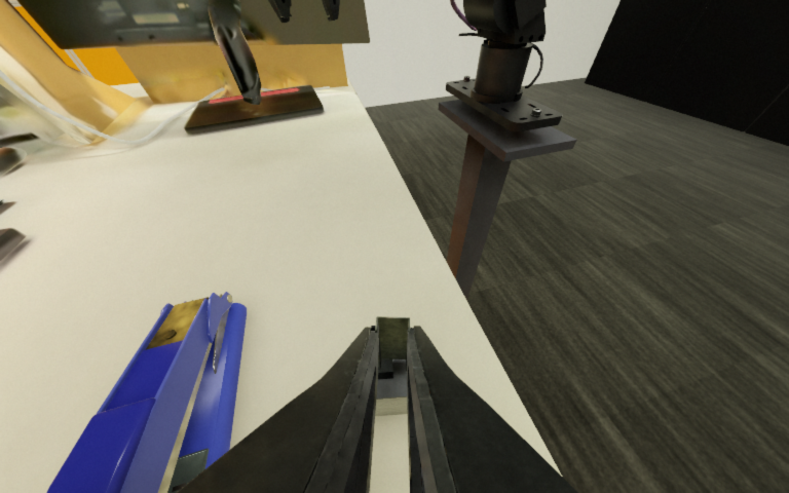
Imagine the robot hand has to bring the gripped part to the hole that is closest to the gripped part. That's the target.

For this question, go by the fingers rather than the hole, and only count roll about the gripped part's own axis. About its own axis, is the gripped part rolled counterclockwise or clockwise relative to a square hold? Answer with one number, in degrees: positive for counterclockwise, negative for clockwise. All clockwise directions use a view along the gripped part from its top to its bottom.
-1
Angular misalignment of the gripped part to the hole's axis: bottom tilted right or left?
left
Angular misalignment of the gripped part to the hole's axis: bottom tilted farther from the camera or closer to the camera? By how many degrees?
4° closer
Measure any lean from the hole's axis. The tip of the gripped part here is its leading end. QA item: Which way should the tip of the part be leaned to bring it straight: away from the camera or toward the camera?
The tip should be leaned 4° away from the camera.
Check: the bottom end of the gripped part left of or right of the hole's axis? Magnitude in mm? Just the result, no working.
8.3 mm right
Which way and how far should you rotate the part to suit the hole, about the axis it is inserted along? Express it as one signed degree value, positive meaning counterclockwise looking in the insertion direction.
+5°
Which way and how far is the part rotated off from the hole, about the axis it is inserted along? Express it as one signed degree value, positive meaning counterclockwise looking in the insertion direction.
-5°
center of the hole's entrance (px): (375, 368)
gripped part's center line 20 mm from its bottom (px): (393, 342)
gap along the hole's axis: 3.2 mm
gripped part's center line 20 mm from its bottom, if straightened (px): (391, 346)
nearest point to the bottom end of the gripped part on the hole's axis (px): (374, 366)
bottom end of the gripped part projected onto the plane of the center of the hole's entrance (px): (393, 366)
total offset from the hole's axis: 8.3 mm
